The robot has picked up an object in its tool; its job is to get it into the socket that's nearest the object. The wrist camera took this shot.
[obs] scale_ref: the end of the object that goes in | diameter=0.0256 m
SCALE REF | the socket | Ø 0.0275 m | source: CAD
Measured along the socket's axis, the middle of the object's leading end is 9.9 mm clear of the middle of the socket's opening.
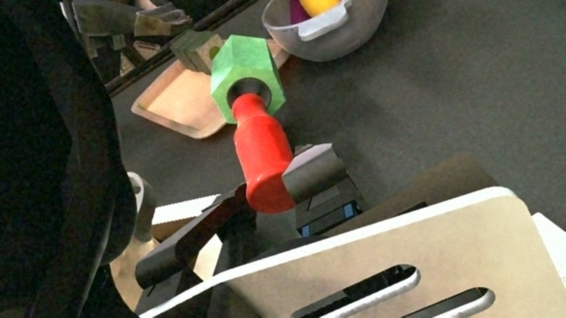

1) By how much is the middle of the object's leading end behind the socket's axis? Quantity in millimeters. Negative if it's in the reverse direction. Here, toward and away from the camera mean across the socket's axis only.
+0.5

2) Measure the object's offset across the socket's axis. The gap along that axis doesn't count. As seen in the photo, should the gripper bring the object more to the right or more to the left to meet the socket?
It should bring it more to the right.

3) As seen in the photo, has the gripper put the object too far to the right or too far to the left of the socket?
It has put it too far to the left.

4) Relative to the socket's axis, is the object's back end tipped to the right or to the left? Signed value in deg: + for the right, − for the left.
+7.8

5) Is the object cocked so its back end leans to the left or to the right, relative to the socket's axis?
Right

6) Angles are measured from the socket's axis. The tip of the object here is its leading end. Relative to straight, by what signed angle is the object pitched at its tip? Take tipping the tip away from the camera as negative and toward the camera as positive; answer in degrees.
+4.6°

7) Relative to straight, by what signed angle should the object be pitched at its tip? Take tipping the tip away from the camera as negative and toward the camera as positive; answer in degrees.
-4.6°

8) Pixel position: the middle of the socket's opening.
(249, 97)

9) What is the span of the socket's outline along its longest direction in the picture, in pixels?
42

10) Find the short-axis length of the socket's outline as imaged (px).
36

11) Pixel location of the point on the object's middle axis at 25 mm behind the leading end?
(256, 130)

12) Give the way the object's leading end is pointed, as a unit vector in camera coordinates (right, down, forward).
[-0.27, -0.67, 0.69]

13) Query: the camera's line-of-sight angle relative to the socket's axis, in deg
30.3

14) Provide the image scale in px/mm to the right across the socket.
1.5

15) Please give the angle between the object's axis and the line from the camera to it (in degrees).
36.9

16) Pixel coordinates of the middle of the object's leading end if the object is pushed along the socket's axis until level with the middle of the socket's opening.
(247, 98)

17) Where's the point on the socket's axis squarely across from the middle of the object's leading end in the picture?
(250, 105)
